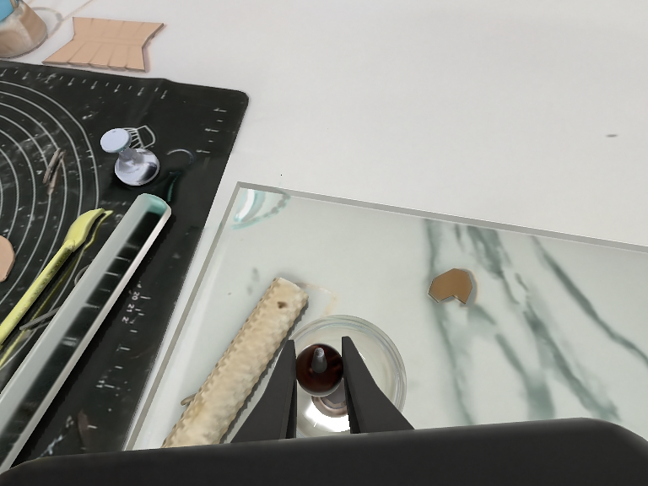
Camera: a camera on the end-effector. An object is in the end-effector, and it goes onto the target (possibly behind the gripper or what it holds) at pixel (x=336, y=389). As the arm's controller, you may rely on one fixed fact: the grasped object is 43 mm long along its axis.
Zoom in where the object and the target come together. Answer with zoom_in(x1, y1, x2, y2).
zoom_in(270, 310, 390, 430)
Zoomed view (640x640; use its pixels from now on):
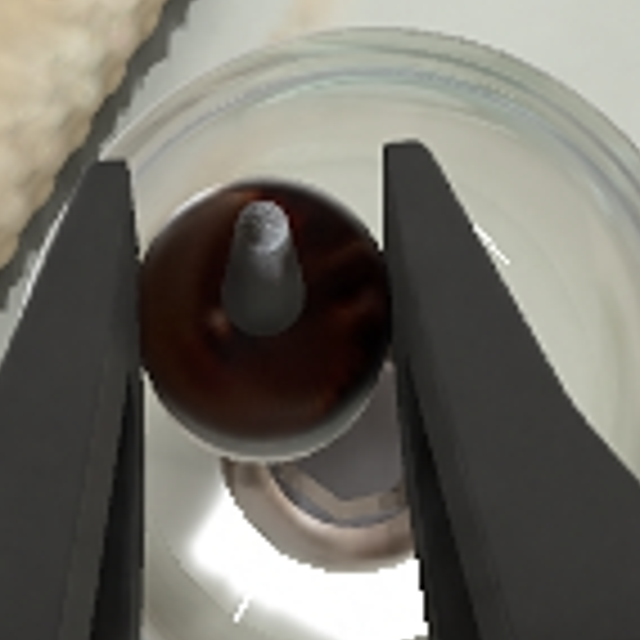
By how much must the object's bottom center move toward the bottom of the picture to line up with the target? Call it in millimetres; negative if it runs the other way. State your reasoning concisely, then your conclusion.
Bottom at (264, 335), target at (357, 423)
Gap along the axis ≈ 11.7 mm
Pushed straight on, it lands at (266, 345)
Its miss has a component of 78.1 px toward the top of the picture
Scale that way ≈ 11.95 px/mm
Offset = 78.1 / 11.95 = 6.5 mm
=> 6.5
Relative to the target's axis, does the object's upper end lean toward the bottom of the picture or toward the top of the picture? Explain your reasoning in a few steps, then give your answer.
Bottom at (264, 335)
30 mm back along its center line: (262, 264)
If it were straight, that would be at (256, 301)
The difference has a component of 37.8 px toward the top of the picture
At about 14.89 px/mm, that's 37.8 / 14.89 = 2.5 mm
Its upper end leans asin(2.5 / 30) = 5° that way, so its bottom points toward the bottom of the picture
=> up
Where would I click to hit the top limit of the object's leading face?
(264, 212)
